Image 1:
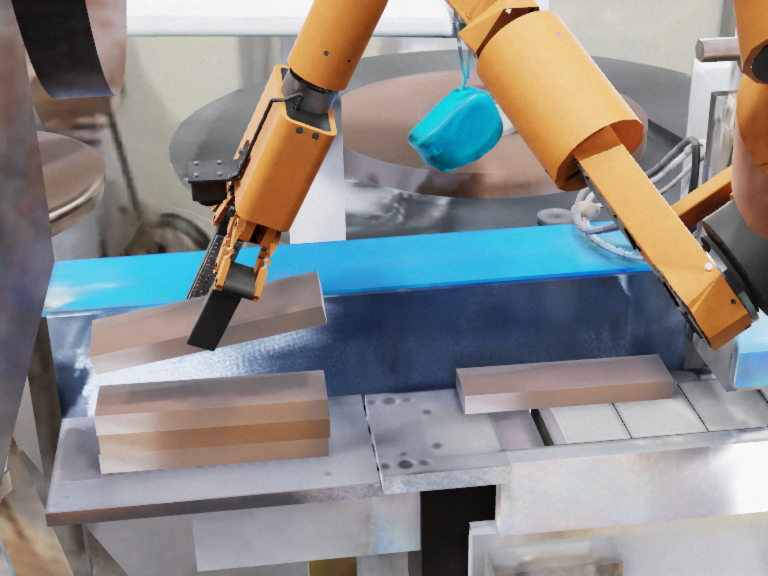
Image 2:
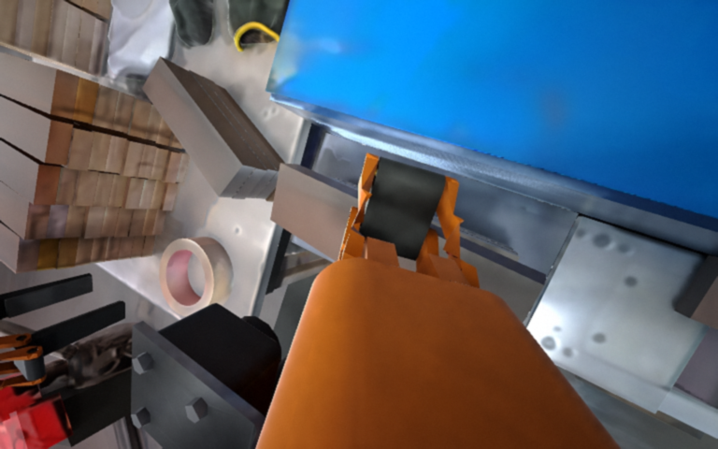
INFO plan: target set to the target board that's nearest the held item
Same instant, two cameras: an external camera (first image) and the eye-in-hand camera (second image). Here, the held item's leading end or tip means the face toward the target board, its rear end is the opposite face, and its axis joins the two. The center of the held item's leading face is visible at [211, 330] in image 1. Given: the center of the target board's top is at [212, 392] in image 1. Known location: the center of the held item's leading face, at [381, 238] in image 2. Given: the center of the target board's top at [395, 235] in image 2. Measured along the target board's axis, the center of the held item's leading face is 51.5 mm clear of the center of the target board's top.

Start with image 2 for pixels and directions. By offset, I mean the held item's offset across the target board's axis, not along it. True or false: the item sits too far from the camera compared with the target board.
False
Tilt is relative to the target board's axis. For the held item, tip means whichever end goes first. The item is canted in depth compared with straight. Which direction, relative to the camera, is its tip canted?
Toward the camera
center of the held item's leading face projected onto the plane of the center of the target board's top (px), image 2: [400, 233]
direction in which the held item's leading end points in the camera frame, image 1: [0.17, 0.79, 0.59]
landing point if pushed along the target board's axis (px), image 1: [216, 389]
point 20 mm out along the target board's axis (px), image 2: [388, 237]
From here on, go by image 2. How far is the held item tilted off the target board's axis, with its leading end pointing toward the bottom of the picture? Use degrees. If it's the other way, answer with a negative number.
-1
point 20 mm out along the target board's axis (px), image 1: [210, 369]
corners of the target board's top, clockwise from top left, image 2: [318, 173], [520, 256], [492, 313], [302, 220]
